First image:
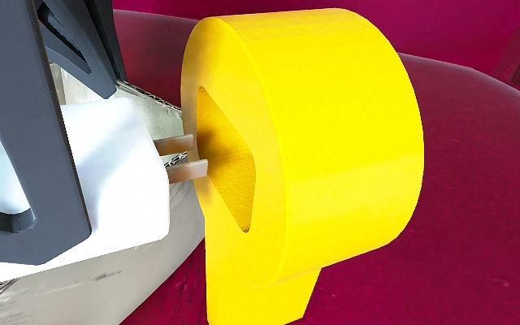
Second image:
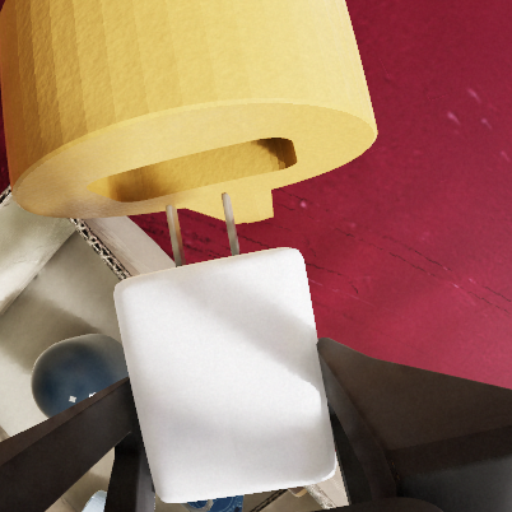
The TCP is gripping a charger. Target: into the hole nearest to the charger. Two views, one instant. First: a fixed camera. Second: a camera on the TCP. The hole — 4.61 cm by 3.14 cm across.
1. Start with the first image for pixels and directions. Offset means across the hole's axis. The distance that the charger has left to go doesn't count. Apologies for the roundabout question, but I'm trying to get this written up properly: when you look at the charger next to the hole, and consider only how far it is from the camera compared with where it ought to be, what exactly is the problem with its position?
It's too close to the camera

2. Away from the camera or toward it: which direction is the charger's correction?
Away from the camera.

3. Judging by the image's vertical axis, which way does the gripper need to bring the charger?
Down

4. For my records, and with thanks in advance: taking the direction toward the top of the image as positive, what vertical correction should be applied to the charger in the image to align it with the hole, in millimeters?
-2.1 mm
